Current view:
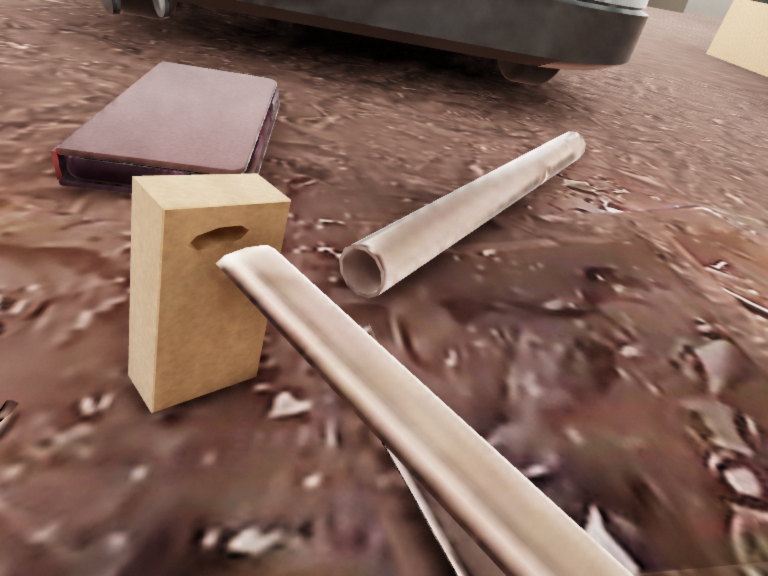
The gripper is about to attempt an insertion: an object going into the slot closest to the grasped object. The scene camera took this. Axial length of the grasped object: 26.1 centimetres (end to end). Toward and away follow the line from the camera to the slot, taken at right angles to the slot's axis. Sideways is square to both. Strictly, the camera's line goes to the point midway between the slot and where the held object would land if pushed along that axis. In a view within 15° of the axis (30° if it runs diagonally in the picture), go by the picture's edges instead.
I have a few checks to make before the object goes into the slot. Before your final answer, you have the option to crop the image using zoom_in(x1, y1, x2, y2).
zoom_in(150, 170, 390, 410)
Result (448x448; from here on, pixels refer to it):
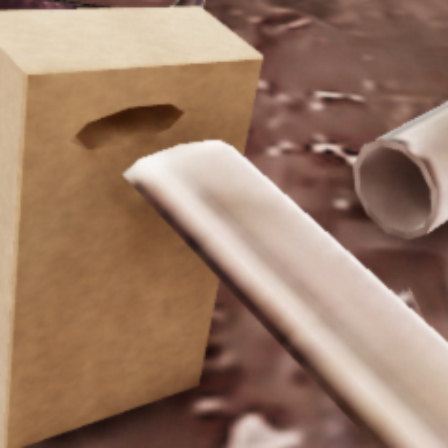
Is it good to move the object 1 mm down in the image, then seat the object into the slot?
Yes. It's already straight, so go ahead.
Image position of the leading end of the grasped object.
(179, 159)
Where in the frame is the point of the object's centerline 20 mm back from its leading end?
(275, 254)
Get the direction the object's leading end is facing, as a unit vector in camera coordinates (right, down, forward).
[-0.65, -0.53, 0.54]
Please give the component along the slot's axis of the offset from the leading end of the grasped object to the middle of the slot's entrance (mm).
10 mm
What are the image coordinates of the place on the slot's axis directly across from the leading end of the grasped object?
(172, 168)
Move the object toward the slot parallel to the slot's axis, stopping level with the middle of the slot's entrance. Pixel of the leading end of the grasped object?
(136, 117)
